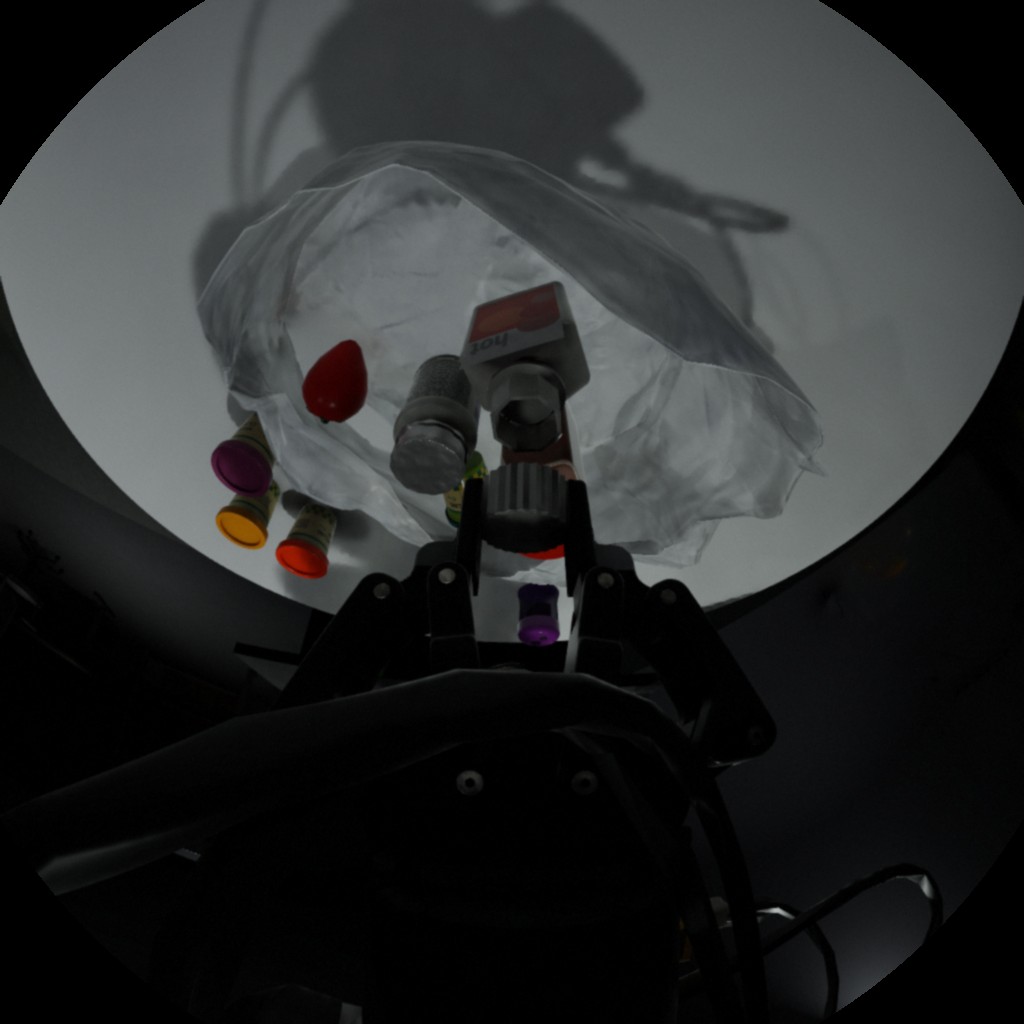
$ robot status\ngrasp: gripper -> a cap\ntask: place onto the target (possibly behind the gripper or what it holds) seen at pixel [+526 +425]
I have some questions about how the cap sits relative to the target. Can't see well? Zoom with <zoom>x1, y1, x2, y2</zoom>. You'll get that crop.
<zoom>420, 360, 670, 610</zoom>
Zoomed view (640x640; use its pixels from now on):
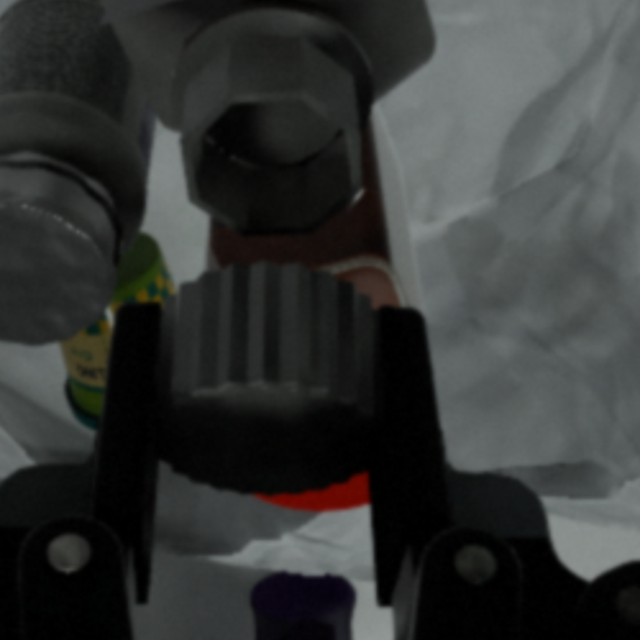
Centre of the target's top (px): [272, 166]
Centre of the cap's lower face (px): [269, 331]
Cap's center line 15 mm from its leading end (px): [267, 422]
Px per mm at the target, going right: 6.9
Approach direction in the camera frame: [0.02, -0.74, 0.67]
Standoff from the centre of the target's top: 16.6 mm
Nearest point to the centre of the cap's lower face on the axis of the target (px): [272, 240]
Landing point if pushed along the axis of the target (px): [269, 255]

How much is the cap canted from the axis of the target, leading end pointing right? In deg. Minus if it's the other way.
+1

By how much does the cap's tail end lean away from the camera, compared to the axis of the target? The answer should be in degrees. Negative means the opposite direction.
+11

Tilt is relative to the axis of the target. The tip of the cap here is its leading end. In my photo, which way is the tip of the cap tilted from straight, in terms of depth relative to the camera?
Toward the camera

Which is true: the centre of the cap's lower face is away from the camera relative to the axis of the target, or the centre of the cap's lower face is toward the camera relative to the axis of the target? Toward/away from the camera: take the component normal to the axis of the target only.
Away

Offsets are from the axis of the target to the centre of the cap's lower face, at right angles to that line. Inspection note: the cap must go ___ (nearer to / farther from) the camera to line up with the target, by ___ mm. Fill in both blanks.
Nearer to, 17.0 mm
